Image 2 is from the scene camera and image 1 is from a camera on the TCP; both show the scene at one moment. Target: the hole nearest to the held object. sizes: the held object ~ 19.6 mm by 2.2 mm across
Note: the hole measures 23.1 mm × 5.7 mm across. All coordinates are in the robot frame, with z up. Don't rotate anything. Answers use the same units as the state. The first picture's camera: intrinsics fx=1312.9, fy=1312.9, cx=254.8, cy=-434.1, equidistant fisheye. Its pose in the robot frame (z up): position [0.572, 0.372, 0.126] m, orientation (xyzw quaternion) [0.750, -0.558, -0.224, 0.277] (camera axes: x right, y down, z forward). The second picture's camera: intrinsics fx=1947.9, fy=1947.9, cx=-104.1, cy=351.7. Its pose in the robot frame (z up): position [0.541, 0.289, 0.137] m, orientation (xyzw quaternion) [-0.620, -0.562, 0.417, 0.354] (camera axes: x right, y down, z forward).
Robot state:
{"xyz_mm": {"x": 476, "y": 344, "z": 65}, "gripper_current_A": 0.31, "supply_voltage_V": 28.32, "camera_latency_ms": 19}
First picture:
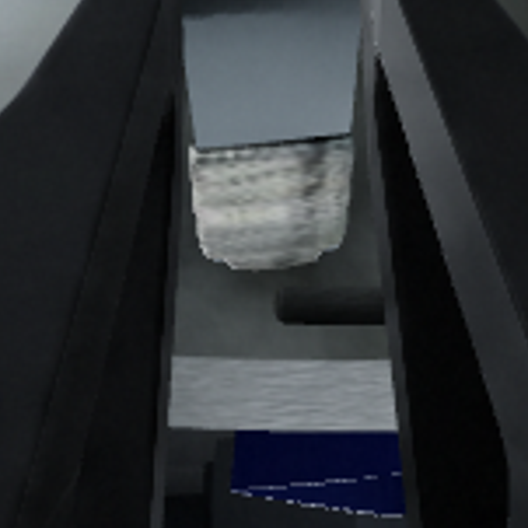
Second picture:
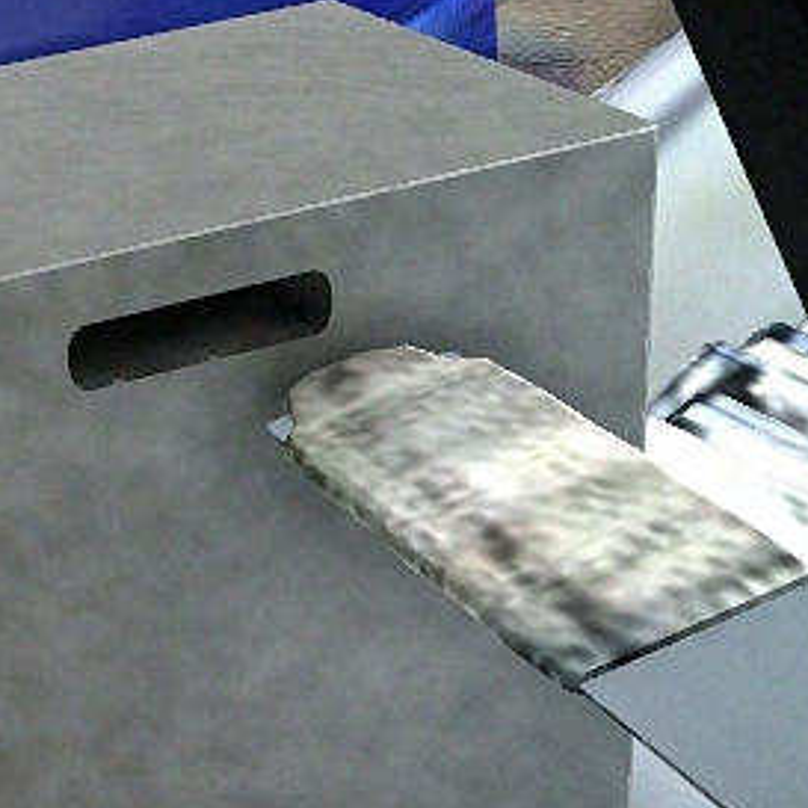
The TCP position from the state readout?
{"x": 476, "y": 344, "z": 65}

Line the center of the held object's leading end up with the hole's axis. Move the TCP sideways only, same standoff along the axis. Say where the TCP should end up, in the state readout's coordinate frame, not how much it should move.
{"x": 479, "y": 333, "z": 72}
